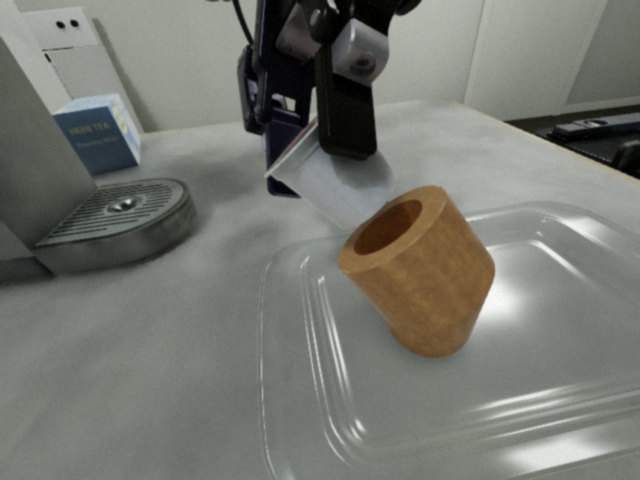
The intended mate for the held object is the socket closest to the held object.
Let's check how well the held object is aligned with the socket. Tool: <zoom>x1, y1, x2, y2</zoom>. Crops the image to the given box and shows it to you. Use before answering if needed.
<zoom>250, 60, 480, 290</zoom>
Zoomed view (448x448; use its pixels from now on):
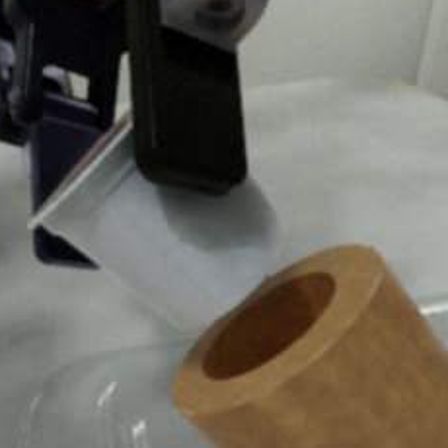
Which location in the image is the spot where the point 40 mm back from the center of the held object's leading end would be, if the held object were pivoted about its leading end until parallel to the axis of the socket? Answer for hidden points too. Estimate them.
[123, 146]
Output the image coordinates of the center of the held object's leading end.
[228, 275]
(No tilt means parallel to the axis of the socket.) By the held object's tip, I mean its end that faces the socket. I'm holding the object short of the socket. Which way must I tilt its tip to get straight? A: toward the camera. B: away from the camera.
A
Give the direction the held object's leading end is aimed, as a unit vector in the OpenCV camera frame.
[0.70, 0.63, 0.33]
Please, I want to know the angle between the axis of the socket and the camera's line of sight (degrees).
69 degrees
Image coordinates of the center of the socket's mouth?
[264, 324]
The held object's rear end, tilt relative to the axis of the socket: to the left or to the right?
left
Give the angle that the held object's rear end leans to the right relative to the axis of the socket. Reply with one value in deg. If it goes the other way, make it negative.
-4
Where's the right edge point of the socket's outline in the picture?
[330, 274]
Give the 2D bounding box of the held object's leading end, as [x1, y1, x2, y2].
[174, 222, 289, 331]
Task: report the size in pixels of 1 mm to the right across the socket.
3.9
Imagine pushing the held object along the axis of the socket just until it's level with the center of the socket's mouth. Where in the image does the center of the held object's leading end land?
[268, 325]
